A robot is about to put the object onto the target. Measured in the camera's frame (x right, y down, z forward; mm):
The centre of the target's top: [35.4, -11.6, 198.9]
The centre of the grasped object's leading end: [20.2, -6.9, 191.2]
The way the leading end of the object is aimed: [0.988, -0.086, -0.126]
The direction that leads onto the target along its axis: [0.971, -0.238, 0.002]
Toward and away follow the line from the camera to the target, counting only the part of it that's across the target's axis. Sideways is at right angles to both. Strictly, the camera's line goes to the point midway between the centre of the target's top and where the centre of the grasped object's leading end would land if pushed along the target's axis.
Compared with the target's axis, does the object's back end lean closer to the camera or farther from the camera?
Farther
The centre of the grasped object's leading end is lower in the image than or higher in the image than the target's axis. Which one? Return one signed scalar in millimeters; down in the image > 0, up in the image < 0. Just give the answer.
0.8
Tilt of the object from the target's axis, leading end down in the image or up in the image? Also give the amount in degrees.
8.6° down
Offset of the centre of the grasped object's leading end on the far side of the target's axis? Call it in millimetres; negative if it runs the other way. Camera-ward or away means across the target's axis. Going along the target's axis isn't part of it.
-7.6
